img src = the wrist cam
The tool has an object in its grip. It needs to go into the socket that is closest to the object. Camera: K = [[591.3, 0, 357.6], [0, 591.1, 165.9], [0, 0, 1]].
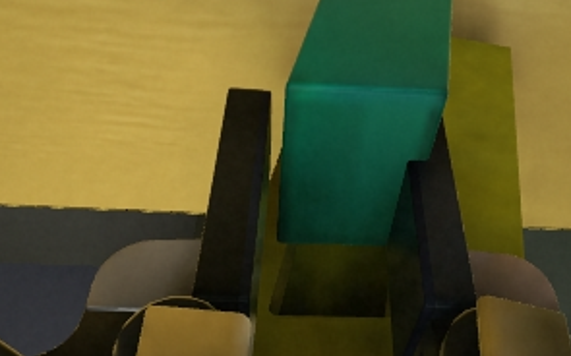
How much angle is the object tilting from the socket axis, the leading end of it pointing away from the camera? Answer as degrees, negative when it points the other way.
-3

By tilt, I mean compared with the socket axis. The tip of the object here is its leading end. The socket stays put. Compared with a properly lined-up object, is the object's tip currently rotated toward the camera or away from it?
The tip is rotated 3° toward the camera.

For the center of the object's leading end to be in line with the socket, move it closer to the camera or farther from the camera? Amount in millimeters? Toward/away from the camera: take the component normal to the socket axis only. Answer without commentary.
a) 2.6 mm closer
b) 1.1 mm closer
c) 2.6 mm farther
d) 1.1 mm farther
a

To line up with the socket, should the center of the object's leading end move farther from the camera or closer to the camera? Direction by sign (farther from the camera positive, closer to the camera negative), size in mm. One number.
-2.6

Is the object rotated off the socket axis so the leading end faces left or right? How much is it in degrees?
right, 1 deg
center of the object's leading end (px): (352, 184)
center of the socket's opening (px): (343, 246)
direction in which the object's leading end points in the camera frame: [-0.10, 0.72, 0.69]
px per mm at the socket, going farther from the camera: 3.9
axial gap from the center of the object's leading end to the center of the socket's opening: 16.6 mm
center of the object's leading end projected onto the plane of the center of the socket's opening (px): (344, 236)
